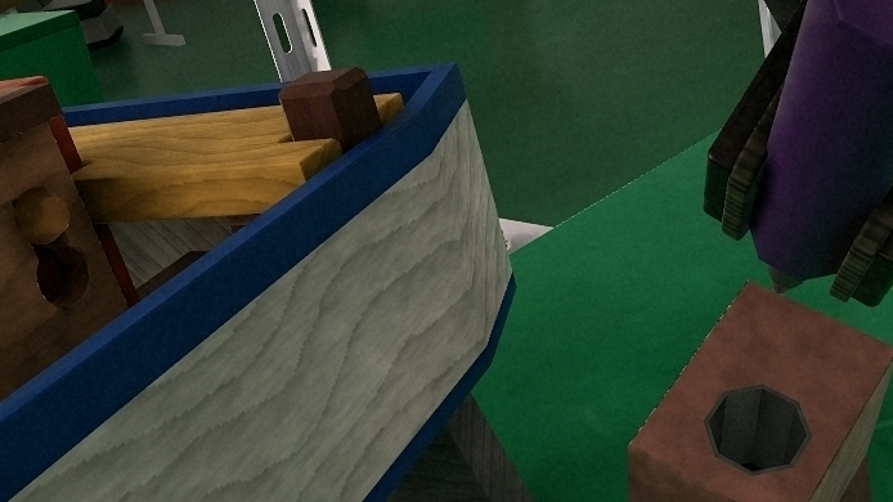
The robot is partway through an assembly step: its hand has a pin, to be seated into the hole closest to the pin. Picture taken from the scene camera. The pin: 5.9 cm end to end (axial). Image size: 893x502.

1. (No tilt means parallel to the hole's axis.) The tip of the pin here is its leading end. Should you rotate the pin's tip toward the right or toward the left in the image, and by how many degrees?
Toward the right, 5°

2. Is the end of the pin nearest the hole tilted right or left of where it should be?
left

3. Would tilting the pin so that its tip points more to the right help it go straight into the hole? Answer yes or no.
yes

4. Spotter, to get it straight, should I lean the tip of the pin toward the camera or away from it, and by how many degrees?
Toward the camera, 18°

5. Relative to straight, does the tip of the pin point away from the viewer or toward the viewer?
away
